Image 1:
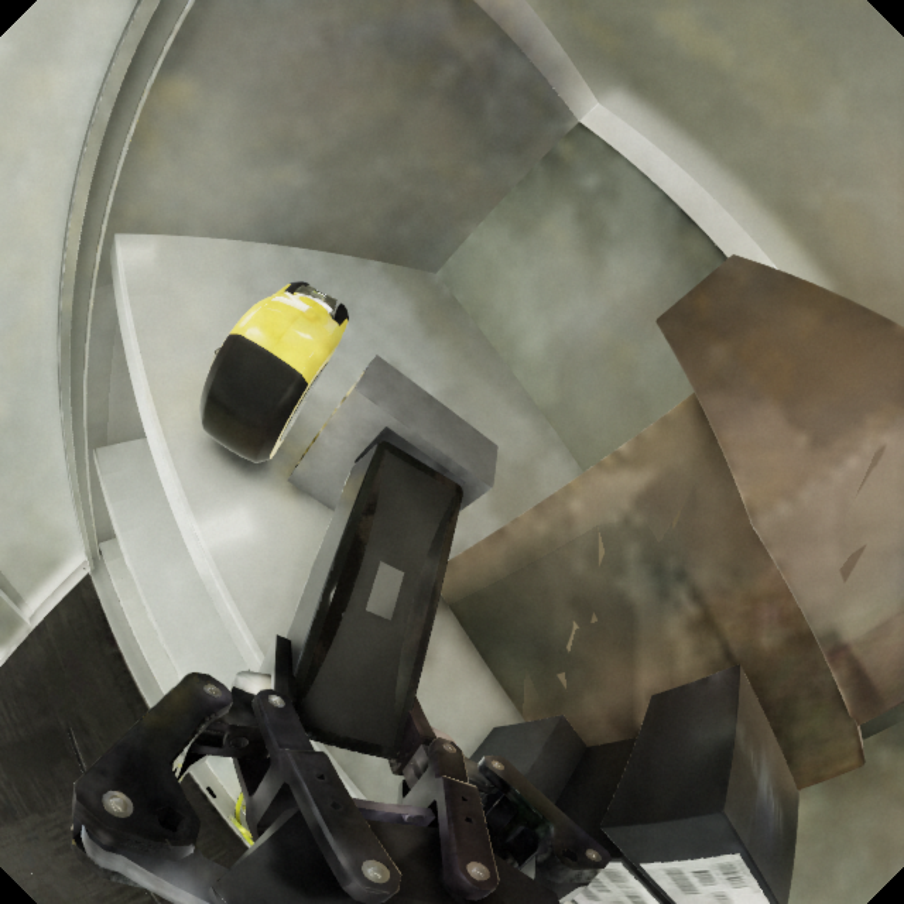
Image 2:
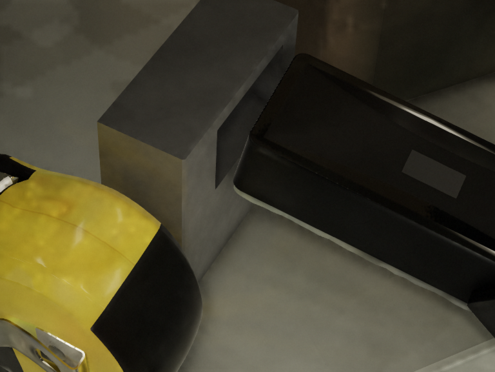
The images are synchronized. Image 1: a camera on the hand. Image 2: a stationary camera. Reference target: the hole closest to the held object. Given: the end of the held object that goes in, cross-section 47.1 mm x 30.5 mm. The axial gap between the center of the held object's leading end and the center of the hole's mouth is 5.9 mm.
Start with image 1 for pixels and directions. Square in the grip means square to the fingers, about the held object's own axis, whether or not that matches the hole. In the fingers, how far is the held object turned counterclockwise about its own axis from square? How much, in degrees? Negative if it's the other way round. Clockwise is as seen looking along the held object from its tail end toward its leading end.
-1

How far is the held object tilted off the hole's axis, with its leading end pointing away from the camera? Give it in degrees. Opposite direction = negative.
-12

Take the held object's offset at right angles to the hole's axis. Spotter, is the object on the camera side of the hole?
Yes

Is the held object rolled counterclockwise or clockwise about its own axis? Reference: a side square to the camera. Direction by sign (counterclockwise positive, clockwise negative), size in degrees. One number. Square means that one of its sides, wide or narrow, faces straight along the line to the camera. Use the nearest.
-21

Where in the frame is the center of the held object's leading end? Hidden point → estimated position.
(407, 475)

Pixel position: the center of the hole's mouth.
(408, 472)

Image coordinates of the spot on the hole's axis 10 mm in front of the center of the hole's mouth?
(403, 486)

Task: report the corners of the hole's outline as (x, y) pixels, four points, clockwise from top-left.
(385, 425), (466, 482), (428, 512), (353, 461)

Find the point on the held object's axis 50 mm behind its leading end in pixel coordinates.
(376, 570)

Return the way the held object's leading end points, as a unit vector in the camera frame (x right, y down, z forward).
[0.20, -0.76, 0.61]

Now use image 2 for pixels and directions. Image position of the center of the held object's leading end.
(262, 119)

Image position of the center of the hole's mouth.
(249, 116)

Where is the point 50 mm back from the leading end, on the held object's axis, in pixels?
(391, 182)

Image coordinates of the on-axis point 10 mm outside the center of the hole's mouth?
(274, 127)

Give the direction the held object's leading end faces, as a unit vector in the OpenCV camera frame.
[-0.89, -0.44, 0.08]

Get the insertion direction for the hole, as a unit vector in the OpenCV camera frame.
[-0.88, -0.39, 0.28]

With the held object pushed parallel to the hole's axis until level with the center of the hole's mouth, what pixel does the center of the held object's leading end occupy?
(247, 112)

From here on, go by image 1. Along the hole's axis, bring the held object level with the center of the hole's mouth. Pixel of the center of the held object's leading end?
(410, 467)

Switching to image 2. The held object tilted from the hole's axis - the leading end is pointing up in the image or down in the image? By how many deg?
Up, 3 deg

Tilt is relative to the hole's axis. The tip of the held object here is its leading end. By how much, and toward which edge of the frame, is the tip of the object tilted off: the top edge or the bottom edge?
3° toward the top edge

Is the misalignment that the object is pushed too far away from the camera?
No
